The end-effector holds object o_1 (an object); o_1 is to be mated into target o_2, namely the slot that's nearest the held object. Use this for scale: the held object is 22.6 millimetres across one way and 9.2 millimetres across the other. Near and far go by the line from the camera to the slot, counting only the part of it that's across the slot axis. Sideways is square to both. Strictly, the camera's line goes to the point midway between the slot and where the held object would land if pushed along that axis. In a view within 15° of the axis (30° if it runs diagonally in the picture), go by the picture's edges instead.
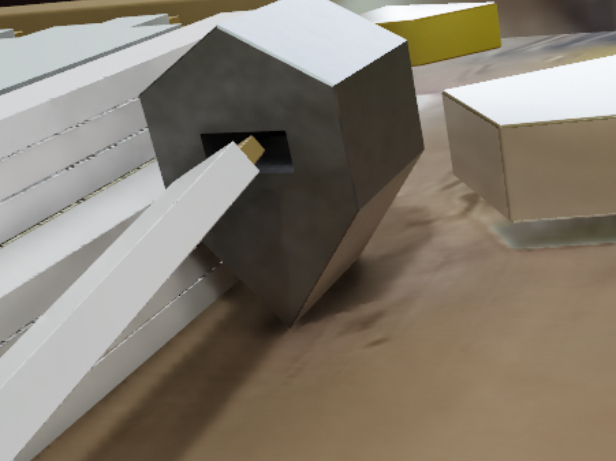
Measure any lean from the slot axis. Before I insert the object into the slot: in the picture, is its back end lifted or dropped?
Dropped

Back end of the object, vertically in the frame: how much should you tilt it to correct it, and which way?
10°, up

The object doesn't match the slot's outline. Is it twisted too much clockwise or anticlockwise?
anticlockwise
